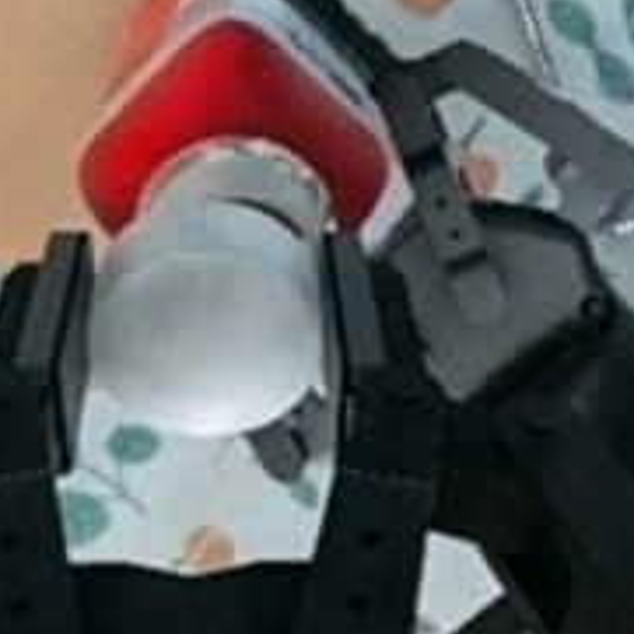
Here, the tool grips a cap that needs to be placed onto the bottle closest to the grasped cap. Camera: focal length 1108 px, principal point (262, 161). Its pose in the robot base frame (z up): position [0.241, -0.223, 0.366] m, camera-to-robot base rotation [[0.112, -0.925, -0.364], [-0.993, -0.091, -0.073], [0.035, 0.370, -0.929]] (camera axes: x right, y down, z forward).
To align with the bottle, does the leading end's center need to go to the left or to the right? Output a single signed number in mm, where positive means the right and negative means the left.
+5.2
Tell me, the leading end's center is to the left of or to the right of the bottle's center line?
left
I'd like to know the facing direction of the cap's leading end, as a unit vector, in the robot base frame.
[0.17, 0.00, -0.99]
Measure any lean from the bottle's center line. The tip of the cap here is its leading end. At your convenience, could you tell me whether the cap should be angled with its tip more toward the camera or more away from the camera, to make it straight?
Away
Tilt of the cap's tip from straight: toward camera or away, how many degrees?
Toward, 10°
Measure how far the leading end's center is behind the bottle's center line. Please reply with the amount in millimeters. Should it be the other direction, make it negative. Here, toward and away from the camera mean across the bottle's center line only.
+0.5
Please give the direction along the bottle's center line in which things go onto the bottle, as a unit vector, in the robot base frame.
[0.00, 0.00, -1.00]
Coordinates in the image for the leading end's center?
(207, 293)
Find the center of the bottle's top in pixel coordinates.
(235, 271)
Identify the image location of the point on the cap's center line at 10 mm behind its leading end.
(206, 328)
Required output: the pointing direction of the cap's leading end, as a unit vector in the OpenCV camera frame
[-0.02, -0.52, 0.85]
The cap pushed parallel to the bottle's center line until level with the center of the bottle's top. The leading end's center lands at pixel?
(208, 273)
